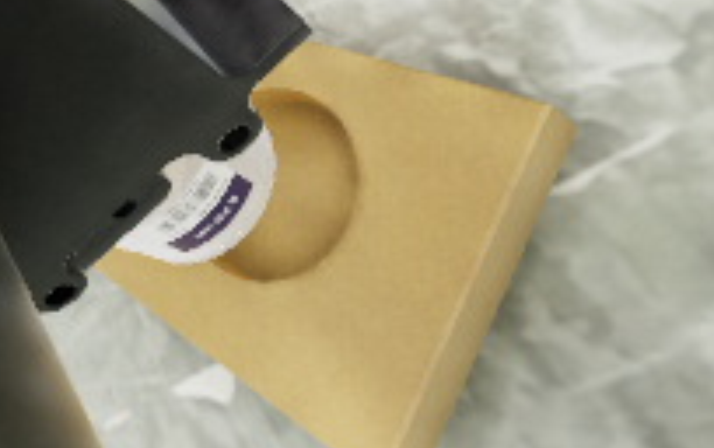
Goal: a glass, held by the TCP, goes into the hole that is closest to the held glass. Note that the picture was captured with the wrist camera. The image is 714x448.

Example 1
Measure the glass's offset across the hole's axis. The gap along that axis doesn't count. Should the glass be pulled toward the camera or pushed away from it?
pulled

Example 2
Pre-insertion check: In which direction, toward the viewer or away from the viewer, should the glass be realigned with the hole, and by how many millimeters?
Toward the viewer, 13 mm

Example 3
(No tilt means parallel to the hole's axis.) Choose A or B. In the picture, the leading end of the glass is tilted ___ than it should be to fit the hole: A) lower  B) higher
A

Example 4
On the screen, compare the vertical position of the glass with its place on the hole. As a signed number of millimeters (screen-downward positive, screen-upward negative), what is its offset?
+6 mm

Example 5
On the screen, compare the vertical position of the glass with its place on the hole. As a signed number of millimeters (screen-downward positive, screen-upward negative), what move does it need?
-6 mm
